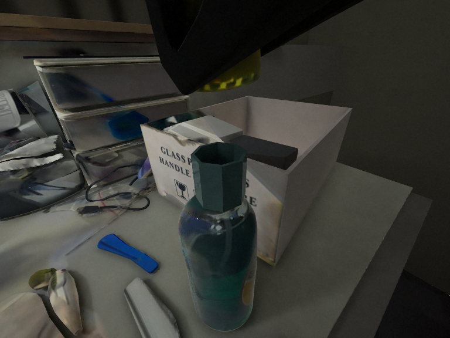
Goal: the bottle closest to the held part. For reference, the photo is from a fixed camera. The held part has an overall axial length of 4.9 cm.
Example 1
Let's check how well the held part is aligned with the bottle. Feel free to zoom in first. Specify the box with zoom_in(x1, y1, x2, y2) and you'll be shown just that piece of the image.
zoom_in(180, 40, 320, 180)
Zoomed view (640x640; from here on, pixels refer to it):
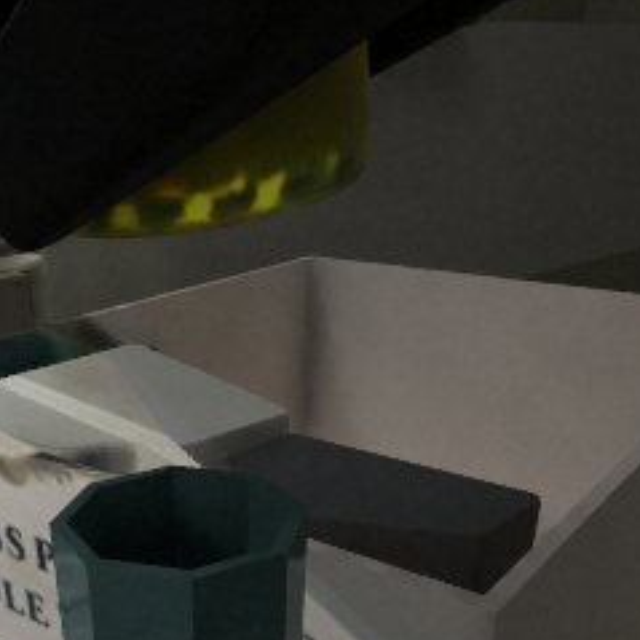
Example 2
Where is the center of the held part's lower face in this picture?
(194, 192)
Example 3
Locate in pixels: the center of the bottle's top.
(181, 514)
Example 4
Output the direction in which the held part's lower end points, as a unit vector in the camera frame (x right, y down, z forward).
[0.13, 0.81, 0.58]
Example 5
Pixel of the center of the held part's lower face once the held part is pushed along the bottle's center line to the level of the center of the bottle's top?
(201, 483)
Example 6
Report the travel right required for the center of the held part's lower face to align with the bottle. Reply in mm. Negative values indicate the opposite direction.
-2.0
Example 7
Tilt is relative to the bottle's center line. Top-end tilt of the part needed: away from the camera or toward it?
The top end needs tilting 5° away from the camera.
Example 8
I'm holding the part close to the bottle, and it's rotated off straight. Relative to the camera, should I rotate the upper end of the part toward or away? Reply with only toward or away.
away
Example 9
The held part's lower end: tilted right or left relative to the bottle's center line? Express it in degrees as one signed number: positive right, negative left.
7
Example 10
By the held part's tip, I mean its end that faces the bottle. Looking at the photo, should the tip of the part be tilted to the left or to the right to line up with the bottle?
To the left.
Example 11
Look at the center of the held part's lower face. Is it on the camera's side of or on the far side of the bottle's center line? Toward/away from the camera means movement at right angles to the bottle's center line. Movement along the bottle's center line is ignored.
Far side
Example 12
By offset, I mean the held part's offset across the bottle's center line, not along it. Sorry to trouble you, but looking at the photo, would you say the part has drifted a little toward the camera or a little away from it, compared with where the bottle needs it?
away
